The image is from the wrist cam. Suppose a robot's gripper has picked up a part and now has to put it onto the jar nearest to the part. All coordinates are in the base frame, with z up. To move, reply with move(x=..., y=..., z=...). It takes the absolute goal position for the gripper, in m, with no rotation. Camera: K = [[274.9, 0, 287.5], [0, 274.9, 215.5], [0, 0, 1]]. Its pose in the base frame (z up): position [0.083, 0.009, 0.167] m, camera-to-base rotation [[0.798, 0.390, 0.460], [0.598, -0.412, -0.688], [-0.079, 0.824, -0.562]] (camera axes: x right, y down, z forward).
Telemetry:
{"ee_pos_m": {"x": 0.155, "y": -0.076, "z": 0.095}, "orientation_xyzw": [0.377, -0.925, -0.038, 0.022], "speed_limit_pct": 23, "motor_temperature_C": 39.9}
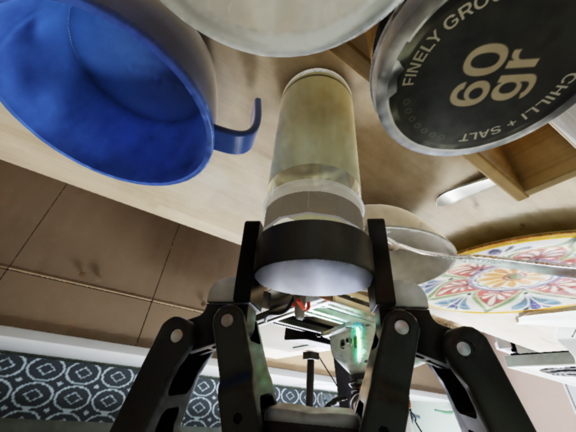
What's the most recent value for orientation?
[0.377, -0.925, -0.038, 0.022]
